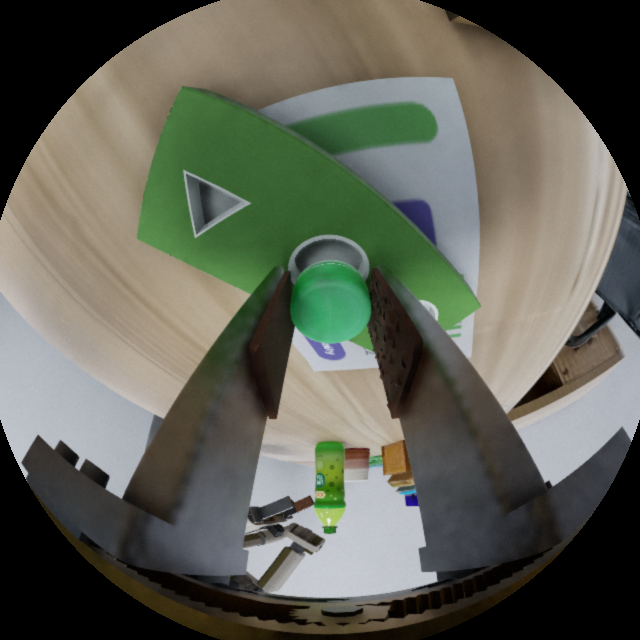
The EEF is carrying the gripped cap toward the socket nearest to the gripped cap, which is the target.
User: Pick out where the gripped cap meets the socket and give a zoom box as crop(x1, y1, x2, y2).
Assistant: crop(270, 220, 410, 360)
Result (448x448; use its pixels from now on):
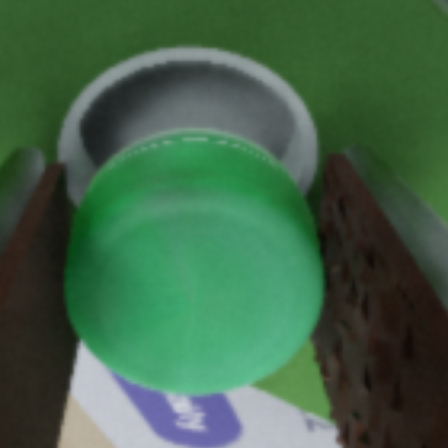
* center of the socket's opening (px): [188, 162]
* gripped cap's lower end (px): [193, 233]
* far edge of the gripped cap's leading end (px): [195, 323]
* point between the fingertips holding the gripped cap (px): [193, 250]
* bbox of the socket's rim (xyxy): [72, 60, 304, 247]
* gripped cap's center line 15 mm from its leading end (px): [194, 304]
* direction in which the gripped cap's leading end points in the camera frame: [0.02, -0.62, 0.79]
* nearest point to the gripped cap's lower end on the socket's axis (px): [189, 209]
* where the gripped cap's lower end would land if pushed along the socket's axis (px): [191, 185]

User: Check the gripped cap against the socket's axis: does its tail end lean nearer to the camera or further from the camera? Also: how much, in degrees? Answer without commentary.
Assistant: nearer, 11°

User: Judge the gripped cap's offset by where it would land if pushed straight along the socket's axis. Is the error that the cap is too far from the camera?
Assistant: Yes

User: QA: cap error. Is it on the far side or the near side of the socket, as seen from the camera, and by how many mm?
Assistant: Far side, 4 mm
